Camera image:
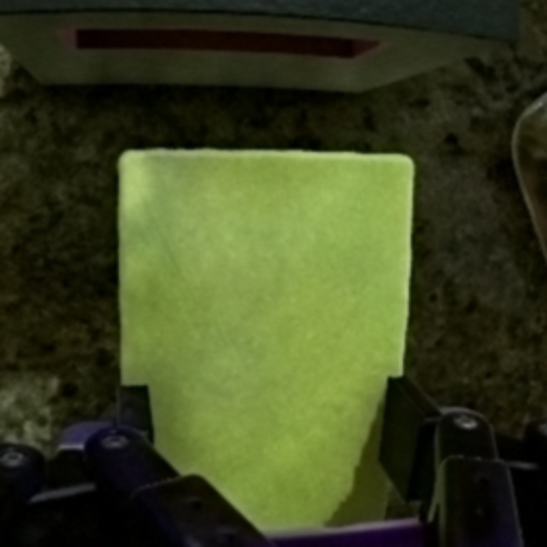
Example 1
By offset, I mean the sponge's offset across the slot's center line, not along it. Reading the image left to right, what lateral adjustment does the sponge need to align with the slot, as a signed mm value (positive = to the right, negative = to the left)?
-9 mm
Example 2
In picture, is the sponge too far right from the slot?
Yes
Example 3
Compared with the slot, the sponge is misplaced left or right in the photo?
Right
